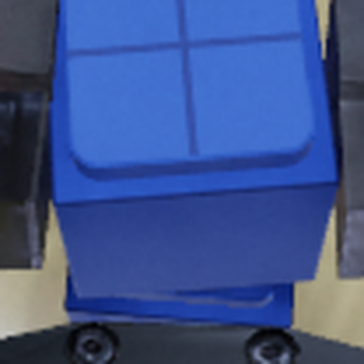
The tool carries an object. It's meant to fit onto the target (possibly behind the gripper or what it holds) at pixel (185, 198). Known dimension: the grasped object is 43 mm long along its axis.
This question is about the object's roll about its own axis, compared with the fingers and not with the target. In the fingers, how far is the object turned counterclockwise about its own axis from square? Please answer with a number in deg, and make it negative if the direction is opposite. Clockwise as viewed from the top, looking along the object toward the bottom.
6

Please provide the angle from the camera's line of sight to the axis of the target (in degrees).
14

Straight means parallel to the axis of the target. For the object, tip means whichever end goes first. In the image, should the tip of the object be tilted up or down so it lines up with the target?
up

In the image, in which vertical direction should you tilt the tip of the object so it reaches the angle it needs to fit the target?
Up

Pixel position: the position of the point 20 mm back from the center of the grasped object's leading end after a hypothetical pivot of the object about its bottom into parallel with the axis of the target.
(185, 133)

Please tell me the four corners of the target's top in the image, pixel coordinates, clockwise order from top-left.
(97, 98), (289, 112), (279, 304), (78, 288)

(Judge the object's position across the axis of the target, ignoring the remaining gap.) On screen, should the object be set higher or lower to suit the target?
lower

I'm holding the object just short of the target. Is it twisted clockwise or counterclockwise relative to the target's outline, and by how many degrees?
Counterclockwise, 9 degrees.

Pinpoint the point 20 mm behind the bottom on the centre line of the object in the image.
(185, 122)

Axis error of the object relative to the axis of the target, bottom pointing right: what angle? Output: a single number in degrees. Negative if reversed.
0

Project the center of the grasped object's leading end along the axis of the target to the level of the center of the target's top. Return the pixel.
(186, 182)

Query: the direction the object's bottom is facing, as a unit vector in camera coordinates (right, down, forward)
[0.03, 0.43, 0.90]

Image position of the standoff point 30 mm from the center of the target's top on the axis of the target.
(183, 134)

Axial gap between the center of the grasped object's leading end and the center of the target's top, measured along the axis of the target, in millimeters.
Unclear from nearly end-on: probably 0 to 15 mm. A side view would settle it.

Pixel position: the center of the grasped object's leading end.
(186, 176)
